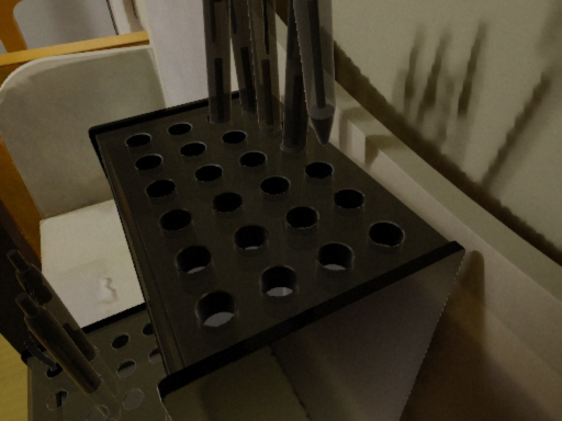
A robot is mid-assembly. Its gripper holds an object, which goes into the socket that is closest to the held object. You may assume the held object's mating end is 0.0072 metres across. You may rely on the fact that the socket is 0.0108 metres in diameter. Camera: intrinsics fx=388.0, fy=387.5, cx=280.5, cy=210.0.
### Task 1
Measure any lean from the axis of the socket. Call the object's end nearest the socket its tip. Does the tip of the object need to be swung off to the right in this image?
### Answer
No.
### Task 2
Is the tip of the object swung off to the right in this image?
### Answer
Yes.
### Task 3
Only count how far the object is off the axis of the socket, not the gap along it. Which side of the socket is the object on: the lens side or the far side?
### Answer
the far side
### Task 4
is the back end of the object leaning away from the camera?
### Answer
no
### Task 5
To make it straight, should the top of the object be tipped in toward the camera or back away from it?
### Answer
It should be tipped 9 degrees back away from the camera.
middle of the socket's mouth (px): (318, 169)
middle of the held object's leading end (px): (324, 143)
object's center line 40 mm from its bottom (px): (315, 43)
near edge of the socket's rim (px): (318, 178)
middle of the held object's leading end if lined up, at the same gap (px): (319, 151)
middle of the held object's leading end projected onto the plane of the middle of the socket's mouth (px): (323, 161)
